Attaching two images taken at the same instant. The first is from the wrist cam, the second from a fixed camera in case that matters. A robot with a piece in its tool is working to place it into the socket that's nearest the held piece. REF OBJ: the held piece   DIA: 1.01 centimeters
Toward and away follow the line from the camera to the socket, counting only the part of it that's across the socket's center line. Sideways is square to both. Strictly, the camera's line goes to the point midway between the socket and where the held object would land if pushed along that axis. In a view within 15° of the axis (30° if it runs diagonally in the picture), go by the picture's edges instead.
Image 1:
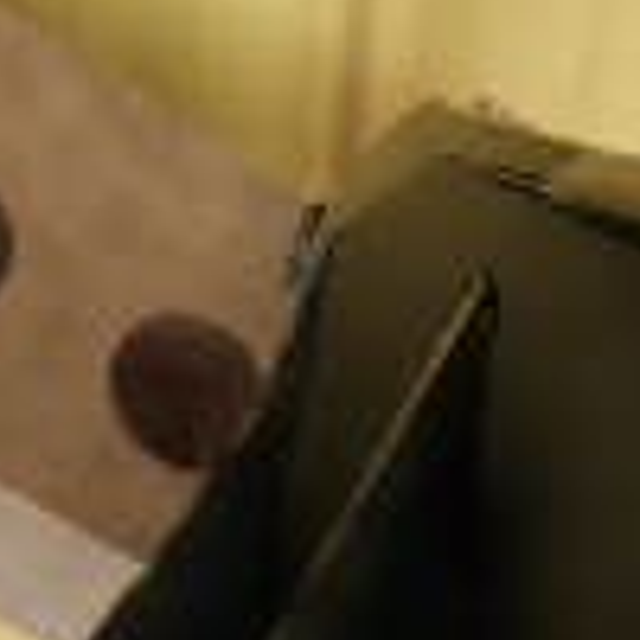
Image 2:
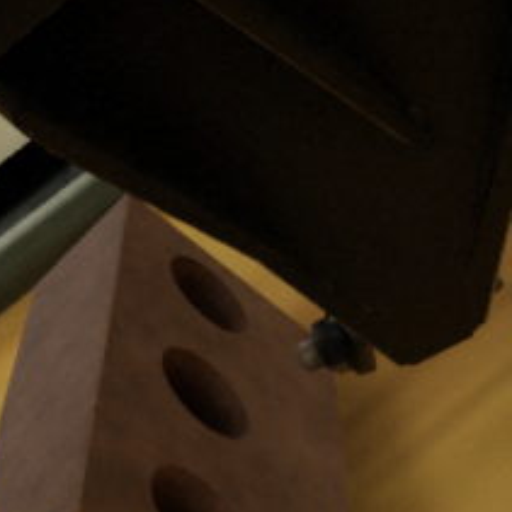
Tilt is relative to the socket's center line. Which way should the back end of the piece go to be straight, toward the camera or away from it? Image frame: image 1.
Toward the camera, by 15°.
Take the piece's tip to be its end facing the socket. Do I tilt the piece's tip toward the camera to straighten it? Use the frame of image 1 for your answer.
No.
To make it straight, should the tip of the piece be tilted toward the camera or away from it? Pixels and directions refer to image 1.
The tip should be tilted 15° away from the camera.
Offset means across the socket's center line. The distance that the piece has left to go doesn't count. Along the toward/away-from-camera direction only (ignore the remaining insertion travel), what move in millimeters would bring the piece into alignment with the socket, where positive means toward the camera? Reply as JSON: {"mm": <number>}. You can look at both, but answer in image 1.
{"mm": 5.1}
